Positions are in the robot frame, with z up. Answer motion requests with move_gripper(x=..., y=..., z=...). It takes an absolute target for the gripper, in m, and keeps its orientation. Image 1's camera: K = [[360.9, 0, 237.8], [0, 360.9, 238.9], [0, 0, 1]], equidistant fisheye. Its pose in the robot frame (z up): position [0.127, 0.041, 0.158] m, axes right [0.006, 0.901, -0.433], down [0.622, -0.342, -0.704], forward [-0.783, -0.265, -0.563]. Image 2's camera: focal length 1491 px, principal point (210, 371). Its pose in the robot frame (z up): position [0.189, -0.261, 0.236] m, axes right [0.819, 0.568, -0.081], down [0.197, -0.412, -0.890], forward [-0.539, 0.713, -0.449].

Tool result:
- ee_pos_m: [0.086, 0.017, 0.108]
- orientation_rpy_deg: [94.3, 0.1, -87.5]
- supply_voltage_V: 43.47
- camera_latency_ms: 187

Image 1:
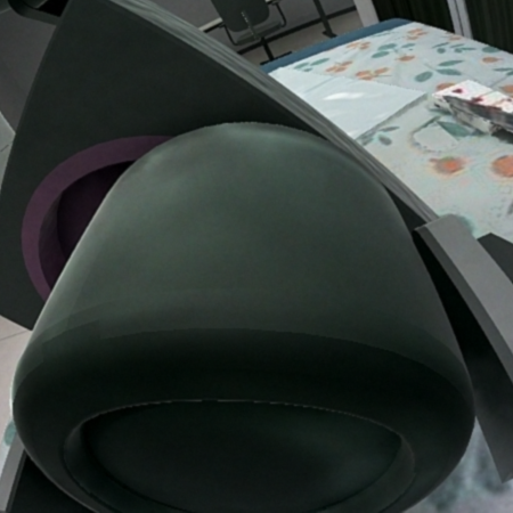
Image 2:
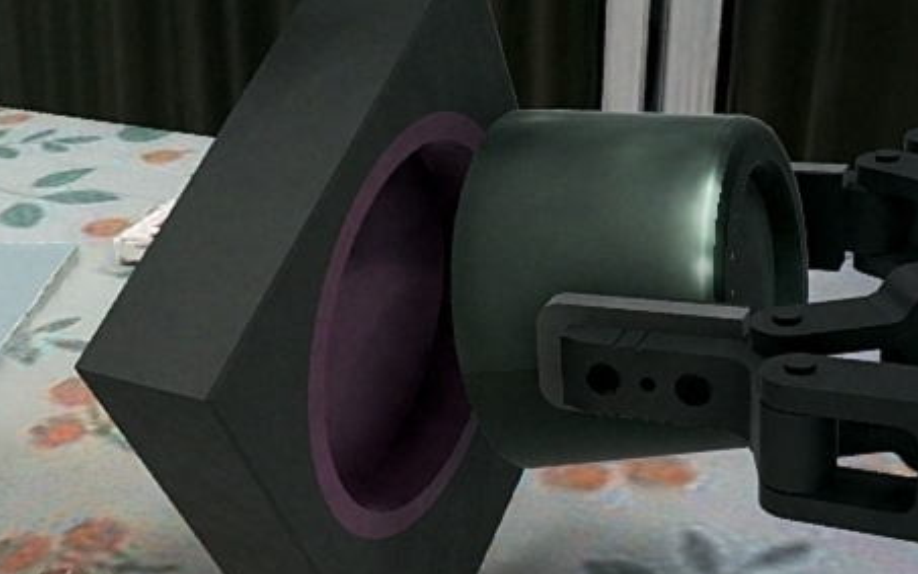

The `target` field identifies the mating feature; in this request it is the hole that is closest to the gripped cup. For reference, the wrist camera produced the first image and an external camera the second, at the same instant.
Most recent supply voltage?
43.47 V
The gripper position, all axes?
[0.086, 0.017, 0.108]
